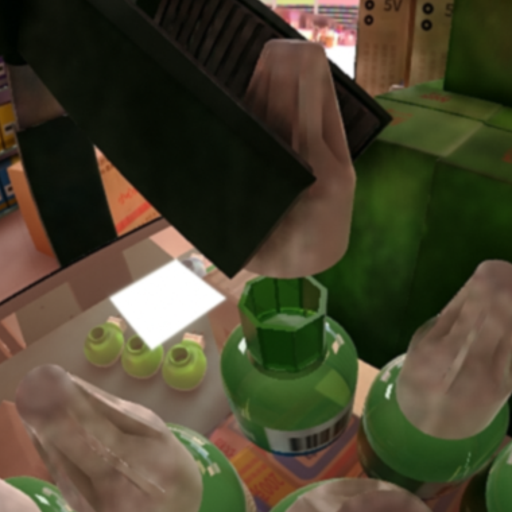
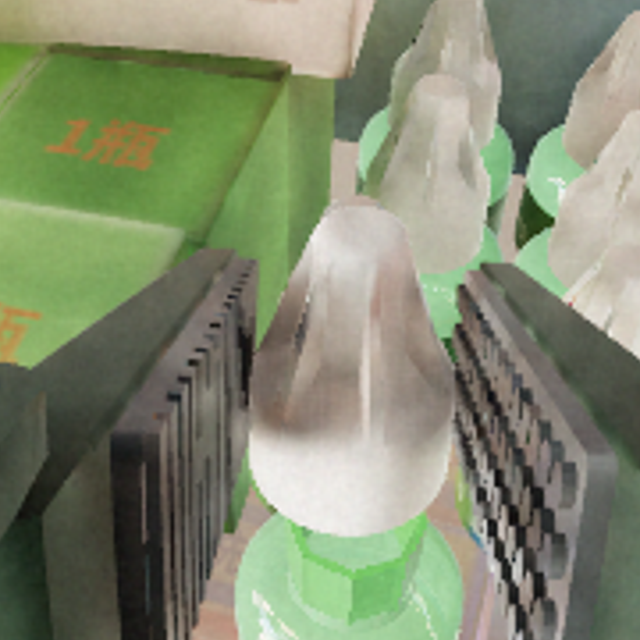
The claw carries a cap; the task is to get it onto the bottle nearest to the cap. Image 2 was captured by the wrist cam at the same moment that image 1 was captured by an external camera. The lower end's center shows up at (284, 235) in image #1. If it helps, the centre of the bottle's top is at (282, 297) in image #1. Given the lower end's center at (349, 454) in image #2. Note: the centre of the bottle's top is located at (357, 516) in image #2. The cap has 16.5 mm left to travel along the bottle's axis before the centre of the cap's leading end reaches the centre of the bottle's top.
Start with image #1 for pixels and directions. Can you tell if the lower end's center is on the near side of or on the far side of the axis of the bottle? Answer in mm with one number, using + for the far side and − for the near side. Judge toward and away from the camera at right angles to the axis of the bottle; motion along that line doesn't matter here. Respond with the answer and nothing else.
2
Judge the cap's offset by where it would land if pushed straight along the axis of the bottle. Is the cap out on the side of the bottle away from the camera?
Yes
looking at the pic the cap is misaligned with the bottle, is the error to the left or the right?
to the right
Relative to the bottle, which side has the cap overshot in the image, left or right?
Right
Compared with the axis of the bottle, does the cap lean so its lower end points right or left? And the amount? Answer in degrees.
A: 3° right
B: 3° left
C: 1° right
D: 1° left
B
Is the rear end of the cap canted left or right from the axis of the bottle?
right
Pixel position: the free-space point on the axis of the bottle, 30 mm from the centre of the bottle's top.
(275, 180)
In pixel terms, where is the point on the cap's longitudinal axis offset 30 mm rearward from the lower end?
(290, 93)
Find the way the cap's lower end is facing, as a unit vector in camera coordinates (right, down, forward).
[-0.11, 0.84, 0.53]
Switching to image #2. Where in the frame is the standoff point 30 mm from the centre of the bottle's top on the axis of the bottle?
(369, 394)
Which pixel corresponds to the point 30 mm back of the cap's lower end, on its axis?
(358, 291)
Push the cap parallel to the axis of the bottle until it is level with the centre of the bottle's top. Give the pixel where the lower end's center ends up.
(344, 515)
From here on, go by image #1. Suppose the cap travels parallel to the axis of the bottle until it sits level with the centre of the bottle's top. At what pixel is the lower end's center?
(287, 292)
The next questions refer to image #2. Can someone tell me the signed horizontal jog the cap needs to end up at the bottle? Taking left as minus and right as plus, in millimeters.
+2 mm
